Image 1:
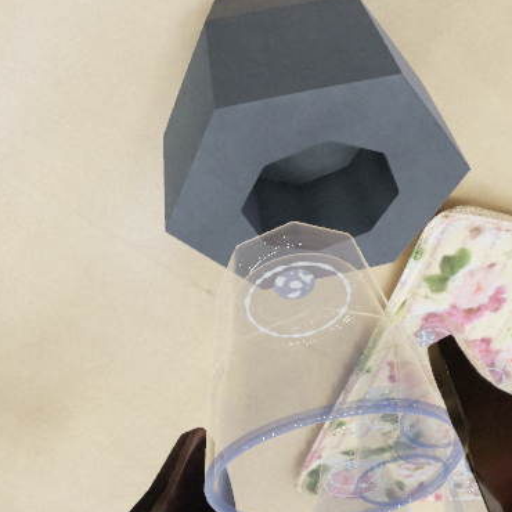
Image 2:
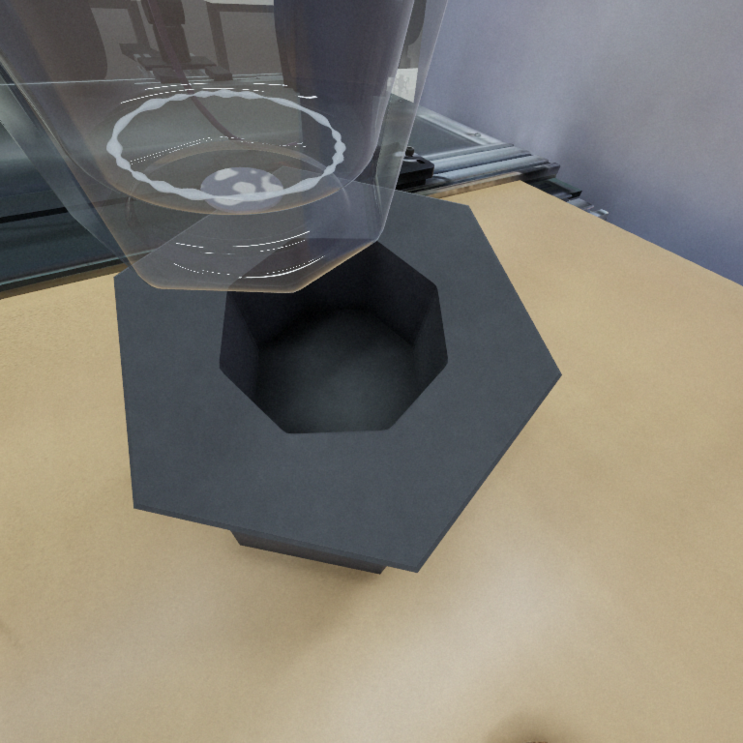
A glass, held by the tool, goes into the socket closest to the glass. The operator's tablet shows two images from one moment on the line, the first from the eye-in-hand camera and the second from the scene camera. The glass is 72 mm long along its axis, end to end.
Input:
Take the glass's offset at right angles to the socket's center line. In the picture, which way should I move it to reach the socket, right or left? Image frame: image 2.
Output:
right
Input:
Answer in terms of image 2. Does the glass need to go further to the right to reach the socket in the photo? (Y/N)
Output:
Y
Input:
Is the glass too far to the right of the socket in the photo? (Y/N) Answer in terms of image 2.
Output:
N
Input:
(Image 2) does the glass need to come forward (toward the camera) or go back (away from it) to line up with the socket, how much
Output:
forward, 9 mm
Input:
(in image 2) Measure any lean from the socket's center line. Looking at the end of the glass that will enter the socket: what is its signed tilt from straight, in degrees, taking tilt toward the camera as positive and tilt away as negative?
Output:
11°
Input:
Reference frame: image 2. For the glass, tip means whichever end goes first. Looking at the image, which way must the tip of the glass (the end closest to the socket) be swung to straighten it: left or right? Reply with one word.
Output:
right
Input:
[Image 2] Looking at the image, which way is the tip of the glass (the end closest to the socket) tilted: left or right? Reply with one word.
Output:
left
